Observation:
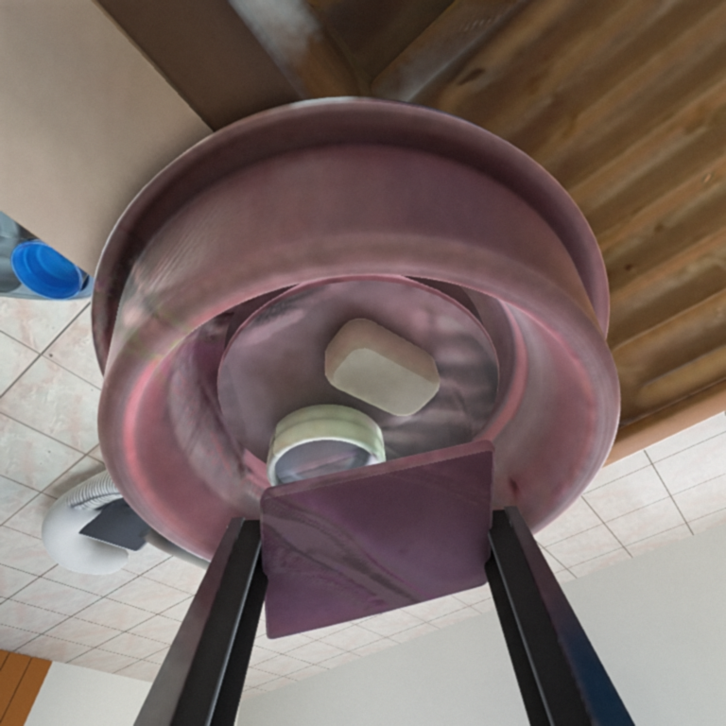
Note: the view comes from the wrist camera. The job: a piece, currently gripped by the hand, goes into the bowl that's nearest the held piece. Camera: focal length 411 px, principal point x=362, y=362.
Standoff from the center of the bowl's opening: 10 mm

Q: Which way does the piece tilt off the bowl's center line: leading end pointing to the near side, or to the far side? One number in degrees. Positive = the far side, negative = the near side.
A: 11

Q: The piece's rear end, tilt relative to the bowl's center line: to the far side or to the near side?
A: Near side

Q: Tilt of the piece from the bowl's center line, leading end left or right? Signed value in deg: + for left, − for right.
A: -3

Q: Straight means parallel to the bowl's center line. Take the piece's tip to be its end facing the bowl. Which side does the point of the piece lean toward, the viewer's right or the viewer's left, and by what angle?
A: The viewer's right, 3°
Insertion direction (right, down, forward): [-0.07, -0.61, 0.79]
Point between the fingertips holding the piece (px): x=373, y=513
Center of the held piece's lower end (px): x=369, y=539
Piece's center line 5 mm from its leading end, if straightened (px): x=370, y=553
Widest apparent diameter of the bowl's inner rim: 462 px
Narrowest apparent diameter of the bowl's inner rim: 304 px
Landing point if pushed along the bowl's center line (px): x=367, y=513
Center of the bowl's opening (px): x=366, y=479

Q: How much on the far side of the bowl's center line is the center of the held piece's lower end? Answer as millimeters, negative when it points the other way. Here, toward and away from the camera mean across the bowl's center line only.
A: 20

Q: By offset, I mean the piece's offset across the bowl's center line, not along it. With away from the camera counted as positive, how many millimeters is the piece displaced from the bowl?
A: 20 mm
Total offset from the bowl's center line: 20 mm
